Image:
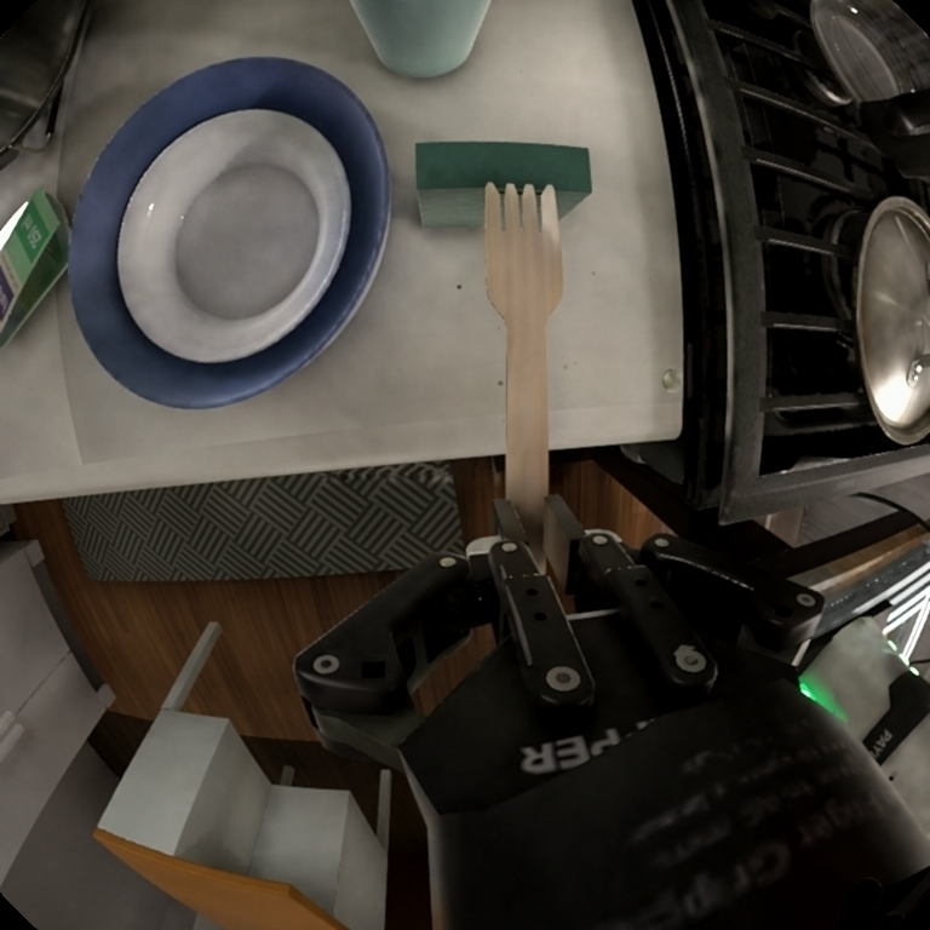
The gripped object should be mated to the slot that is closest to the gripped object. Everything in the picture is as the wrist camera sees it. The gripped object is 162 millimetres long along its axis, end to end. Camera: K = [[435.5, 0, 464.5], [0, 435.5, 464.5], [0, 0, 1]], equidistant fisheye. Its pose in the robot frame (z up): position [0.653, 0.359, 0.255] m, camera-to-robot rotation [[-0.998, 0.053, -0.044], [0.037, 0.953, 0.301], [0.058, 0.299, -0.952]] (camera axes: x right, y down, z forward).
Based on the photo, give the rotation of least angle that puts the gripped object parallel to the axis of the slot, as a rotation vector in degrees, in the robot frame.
[-3, 0, 0]
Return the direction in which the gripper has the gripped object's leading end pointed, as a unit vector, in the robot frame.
[-0.01, -1.00, -0.05]
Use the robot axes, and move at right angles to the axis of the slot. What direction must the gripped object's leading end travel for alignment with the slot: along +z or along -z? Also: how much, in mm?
-z, 16.7 mm
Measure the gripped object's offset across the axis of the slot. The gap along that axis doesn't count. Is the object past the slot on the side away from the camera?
No
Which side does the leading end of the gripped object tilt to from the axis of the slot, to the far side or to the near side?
Far side
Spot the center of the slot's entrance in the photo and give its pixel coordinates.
(520, 193)
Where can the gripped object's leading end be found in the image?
(519, 184)
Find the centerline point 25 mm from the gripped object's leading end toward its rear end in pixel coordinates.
(522, 245)
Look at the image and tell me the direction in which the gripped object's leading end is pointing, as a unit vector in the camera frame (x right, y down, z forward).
[-0.03, -0.97, -0.25]
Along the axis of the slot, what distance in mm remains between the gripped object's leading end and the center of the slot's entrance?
1.8 mm
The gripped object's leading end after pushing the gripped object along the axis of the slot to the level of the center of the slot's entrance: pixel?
(519, 179)
